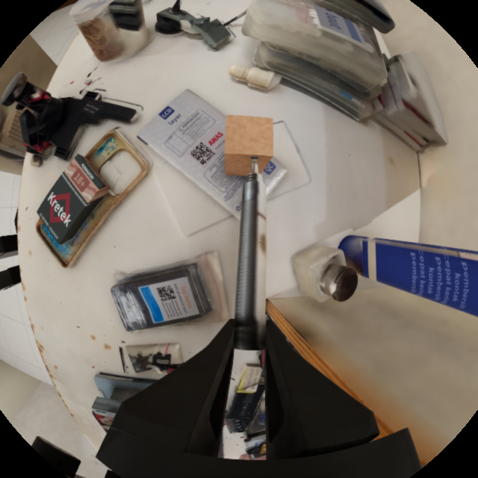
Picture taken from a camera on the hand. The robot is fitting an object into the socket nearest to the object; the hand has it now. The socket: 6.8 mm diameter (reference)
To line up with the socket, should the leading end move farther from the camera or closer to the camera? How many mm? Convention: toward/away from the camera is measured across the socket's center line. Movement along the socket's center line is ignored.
Can't tell exactly from this view: somewhere between 1 mm closer and 10 mm farther. A closer look or another angle would help.
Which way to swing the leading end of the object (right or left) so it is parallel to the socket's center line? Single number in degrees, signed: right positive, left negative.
0
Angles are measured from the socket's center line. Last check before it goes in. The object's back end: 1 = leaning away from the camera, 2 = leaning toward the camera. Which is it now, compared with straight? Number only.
2
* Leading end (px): (254, 161)
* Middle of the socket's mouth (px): (254, 157)
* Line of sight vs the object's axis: 44°
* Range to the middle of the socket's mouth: 16.8 cm
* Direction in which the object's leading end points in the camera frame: [0.06, -0.91, 0.40]
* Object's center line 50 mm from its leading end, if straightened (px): (253, 224)
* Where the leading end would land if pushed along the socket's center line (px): (254, 156)
